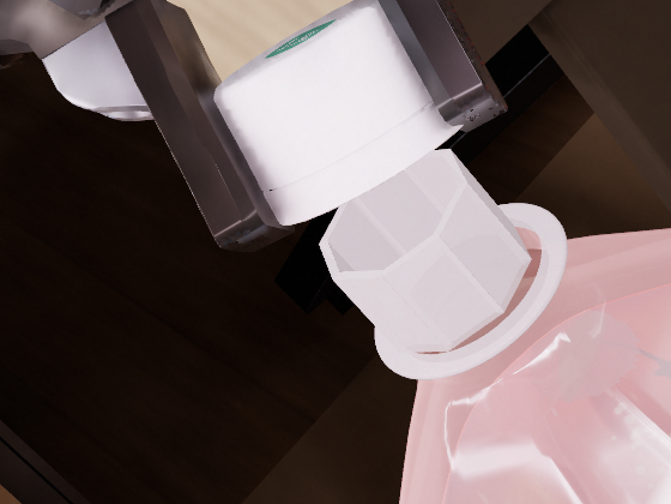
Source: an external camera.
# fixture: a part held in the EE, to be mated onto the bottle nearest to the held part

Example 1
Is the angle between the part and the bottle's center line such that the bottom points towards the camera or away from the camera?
towards
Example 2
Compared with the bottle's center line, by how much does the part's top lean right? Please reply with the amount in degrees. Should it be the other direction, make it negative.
+10.8
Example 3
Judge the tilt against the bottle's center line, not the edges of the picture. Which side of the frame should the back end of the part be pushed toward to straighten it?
Left
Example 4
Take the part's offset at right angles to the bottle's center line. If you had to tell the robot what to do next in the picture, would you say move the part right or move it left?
I'd say move it left.
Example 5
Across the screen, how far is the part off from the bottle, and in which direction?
2.4 mm to the right
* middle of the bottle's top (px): [391, 214]
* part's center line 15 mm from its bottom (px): [323, 80]
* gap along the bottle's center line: 7.4 mm
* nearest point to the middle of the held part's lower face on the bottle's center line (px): [362, 181]
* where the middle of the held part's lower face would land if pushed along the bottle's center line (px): [403, 202]
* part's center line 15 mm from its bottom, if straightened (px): [315, 101]
